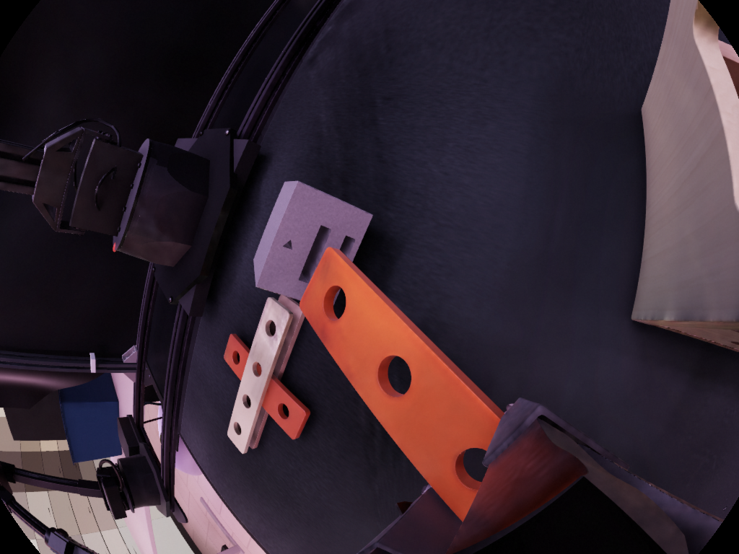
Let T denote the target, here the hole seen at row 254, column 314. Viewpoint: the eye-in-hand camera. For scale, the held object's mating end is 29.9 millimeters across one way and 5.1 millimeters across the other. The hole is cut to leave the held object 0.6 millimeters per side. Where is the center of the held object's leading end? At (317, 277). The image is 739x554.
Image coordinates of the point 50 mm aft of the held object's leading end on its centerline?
(389, 366)
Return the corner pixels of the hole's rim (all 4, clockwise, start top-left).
(320, 225), (331, 229), (309, 283), (298, 280)
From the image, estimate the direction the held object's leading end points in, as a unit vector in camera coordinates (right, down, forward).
[-0.55, -0.55, 0.63]
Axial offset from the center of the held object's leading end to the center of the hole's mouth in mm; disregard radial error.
34 mm
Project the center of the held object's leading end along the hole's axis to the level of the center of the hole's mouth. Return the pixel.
(302, 257)
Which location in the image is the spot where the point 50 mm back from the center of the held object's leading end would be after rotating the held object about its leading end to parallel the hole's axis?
(361, 334)
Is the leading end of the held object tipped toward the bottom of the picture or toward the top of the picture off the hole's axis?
up
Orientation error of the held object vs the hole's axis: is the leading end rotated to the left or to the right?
left
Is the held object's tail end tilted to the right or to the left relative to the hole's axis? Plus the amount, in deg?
right, 12 degrees
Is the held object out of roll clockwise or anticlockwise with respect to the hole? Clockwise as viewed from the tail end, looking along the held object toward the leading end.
anticlockwise
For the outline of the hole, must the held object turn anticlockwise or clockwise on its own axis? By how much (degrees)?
clockwise, 2 degrees
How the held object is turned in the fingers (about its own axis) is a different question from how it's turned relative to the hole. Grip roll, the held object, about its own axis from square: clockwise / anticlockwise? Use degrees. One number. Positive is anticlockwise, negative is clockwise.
+1
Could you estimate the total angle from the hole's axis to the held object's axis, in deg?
22 degrees
